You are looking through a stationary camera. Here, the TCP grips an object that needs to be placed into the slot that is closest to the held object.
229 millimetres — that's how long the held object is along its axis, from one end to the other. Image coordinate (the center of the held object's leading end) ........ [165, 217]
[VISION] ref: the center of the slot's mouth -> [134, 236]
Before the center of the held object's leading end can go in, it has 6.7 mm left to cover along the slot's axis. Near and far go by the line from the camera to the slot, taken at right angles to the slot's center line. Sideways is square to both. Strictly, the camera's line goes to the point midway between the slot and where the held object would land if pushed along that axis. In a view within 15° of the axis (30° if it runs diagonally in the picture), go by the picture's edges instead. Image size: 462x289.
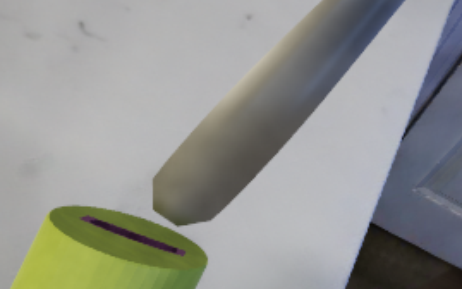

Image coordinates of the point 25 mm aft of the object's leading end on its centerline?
[236, 140]

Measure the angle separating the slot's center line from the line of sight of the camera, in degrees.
72 deg

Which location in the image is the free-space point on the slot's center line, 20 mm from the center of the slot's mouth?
[172, 160]

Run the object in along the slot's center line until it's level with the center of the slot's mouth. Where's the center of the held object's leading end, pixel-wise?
[153, 242]

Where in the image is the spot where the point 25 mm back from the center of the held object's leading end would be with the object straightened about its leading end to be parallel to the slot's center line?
[212, 124]

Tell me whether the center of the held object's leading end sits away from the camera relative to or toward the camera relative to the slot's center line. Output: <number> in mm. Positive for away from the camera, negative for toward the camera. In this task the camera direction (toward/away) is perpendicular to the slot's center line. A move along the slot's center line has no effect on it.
0

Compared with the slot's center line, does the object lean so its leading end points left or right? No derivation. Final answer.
left

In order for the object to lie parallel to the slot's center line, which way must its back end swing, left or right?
left
